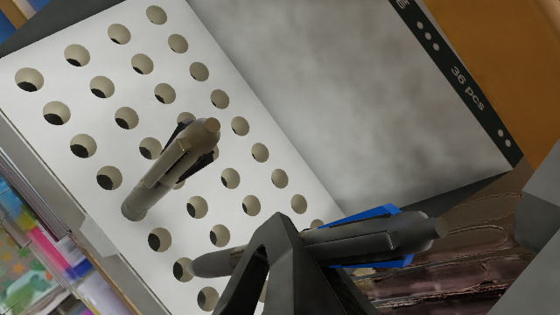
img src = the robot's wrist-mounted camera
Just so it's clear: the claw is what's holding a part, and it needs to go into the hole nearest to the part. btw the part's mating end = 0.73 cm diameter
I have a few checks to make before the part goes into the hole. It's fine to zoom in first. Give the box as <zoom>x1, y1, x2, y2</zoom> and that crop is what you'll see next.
<zoom>150, 215, 250, 315</zoom>
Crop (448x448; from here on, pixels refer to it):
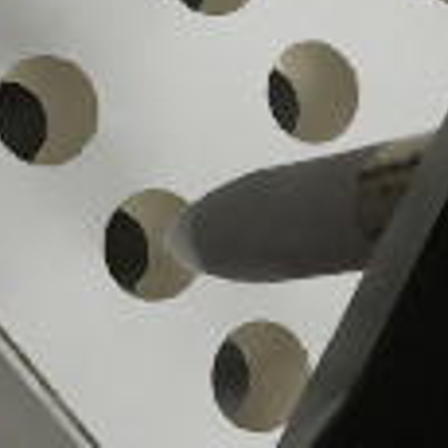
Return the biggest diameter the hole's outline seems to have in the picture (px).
114
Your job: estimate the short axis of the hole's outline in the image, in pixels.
103
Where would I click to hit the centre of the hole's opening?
[155, 244]
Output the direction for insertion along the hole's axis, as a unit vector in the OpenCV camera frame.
[-0.53, 0.26, 0.80]
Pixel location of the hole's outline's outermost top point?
[147, 188]
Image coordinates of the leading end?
[174, 241]
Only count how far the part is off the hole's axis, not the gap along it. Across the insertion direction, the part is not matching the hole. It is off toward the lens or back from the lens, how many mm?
Toward the lens, 2.0 mm.
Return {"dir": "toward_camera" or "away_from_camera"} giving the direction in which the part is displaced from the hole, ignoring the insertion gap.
{"dir": "toward_camera"}
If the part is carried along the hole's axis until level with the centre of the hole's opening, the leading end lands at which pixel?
[138, 248]
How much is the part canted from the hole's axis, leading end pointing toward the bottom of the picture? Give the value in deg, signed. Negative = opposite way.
-0.6
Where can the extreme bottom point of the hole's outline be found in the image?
[164, 301]
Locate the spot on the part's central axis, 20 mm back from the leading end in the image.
[258, 227]
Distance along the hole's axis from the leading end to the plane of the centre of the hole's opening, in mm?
10.3 mm
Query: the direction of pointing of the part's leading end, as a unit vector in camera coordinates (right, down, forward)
[-0.56, 0.25, 0.79]
